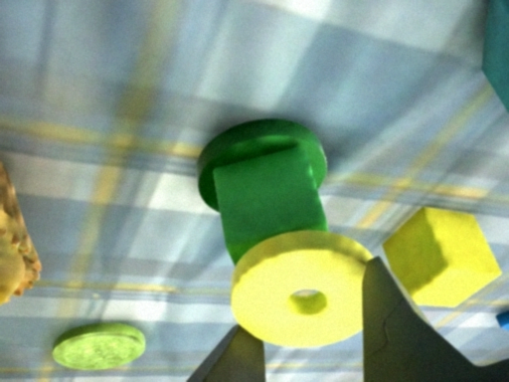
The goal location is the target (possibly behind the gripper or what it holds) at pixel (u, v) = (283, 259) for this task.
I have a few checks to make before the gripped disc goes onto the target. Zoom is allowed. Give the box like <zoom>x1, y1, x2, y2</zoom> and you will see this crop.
<zoom>170, 130, 420, 380</zoom>
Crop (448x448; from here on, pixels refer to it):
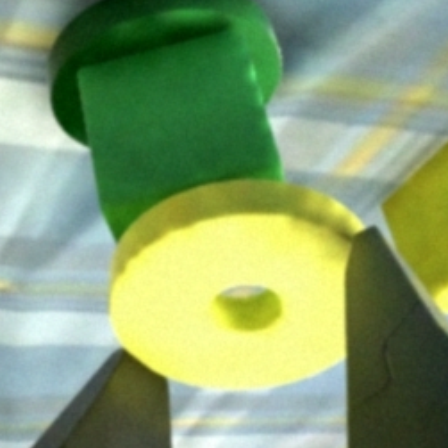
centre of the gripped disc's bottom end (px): [241, 272]
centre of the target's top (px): [204, 232]
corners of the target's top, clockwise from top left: [97, 211], [283, 164], [297, 251], [136, 291]
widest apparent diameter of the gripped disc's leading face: 265 px
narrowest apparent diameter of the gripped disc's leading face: 174 px
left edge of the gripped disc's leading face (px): [112, 292]
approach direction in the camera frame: [-0.17, -0.79, 0.60]
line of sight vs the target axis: 61°
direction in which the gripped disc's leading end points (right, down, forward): [-0.02, -0.64, 0.77]
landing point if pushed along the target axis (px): [231, 231]
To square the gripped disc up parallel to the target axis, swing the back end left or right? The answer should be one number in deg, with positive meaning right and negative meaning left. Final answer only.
6
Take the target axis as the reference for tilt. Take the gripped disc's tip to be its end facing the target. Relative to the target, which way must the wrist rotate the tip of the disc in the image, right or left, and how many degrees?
Left, 6 degrees
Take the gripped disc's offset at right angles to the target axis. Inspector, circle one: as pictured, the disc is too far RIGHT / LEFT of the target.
Right
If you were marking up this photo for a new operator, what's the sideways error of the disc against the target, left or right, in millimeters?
Right, 4.5 mm
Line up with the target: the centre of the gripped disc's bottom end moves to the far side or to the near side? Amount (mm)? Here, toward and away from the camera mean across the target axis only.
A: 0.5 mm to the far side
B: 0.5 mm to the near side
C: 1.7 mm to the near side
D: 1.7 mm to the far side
C
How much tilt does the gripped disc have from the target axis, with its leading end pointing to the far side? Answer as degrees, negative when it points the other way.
14
